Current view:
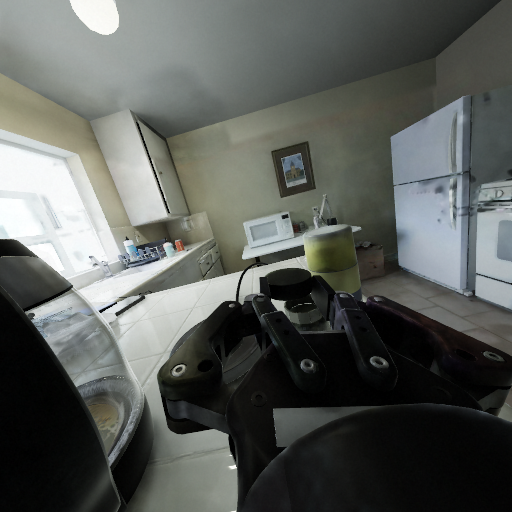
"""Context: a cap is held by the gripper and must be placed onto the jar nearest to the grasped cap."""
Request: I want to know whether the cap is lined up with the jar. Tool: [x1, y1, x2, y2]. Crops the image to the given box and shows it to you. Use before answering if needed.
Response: [250, 240, 370, 360]
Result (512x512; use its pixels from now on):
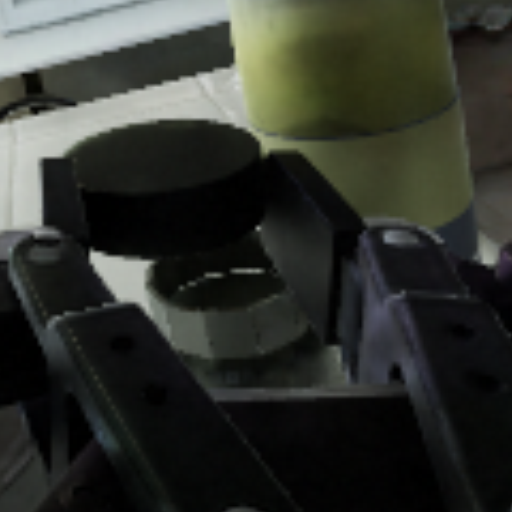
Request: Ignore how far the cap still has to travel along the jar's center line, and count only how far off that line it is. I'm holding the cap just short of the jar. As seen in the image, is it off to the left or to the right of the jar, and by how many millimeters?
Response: To the left, 10.8 mm
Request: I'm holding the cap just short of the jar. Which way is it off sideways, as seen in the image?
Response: Left.
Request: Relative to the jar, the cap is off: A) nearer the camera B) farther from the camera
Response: A
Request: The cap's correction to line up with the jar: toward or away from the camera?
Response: Away
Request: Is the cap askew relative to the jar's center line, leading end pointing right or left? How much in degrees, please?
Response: left, 4.9 degrees
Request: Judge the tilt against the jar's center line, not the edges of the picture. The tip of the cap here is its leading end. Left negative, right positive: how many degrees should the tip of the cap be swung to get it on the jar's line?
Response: 4.9°
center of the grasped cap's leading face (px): [163, 212]
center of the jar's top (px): [225, 266]
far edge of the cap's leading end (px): [158, 173]
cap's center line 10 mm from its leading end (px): [158, 170]
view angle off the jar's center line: 60.7 degrees
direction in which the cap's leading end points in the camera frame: [0.17, 0.96, 0.24]
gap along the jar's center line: 20.1 mm
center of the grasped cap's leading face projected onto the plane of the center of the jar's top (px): [182, 292]
